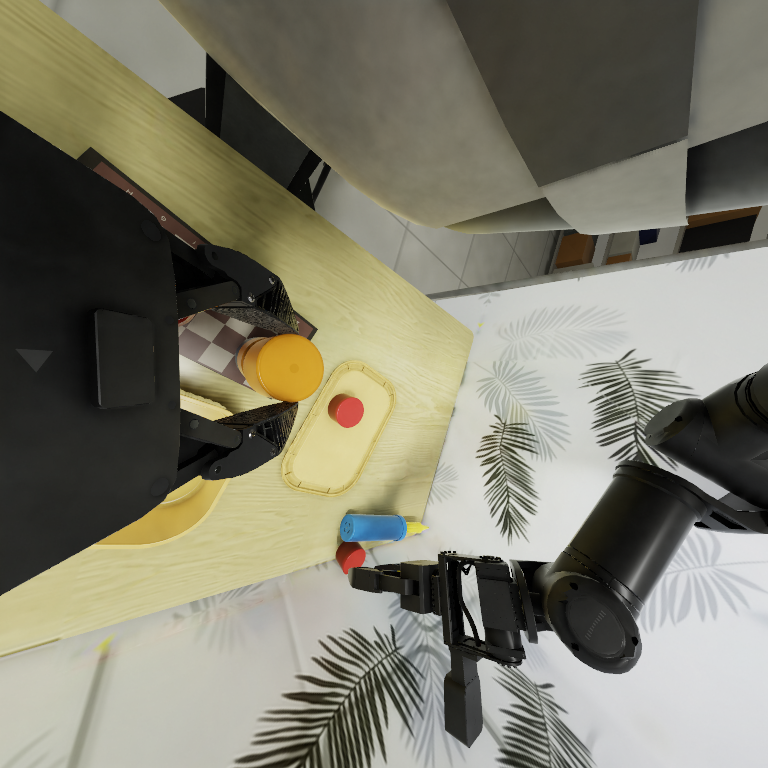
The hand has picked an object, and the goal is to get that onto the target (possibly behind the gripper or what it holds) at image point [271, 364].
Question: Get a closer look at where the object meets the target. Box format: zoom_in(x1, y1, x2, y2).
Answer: zoom_in(200, 320, 330, 450)
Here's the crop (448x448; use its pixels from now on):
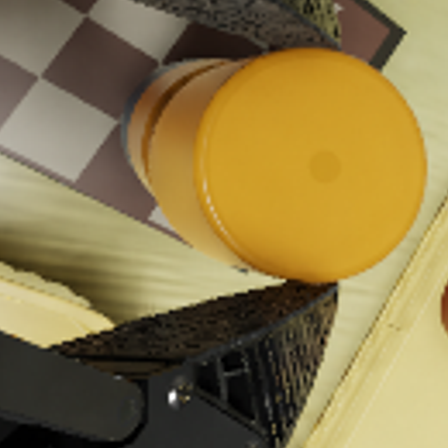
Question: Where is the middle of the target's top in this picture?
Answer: (247, 153)
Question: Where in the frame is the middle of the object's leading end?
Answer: (264, 165)
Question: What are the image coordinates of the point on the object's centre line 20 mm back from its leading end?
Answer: (295, 166)
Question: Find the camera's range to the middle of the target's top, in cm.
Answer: 26.8 cm
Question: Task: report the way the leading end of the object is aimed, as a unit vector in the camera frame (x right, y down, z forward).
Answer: [-0.70, -0.06, 0.71]
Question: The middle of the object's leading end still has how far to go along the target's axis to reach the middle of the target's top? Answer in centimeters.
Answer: Hard to tell from nearly end-on: probably 2.1 to 4.8 cm. A side view would help.
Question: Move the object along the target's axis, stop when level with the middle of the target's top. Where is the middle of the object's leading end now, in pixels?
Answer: (232, 150)
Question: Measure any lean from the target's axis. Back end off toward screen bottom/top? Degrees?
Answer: Toward screen top, 6°
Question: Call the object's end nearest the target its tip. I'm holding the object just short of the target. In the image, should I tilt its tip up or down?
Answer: Up
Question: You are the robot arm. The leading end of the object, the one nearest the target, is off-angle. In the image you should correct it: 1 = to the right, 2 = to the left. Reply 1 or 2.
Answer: 1
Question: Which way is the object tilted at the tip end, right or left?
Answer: Left
